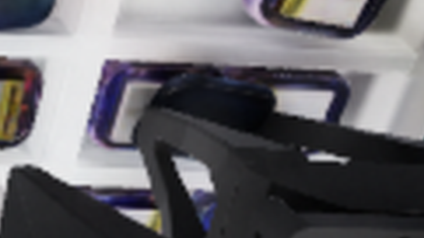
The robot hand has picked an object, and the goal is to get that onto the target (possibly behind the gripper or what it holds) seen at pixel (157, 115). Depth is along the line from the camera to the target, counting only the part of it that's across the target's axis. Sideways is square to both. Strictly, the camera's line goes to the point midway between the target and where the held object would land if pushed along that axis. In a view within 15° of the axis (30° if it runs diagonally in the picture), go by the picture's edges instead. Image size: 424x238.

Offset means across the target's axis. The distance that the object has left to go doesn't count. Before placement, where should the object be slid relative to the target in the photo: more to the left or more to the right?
It should be slid more to the left.
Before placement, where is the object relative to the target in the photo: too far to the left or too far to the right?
It's too far to the right.
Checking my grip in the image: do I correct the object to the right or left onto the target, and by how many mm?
Left, 11.1 mm
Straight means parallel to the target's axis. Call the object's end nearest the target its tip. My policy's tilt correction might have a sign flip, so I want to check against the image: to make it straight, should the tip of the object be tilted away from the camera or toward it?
The tip should be tilted away from the camera.
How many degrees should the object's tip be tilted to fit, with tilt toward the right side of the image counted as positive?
-5°
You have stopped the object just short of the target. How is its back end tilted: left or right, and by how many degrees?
Left, 5°
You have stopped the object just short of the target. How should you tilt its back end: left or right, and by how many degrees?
Right, 5°
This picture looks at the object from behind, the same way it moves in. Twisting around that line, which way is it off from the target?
Clockwise.
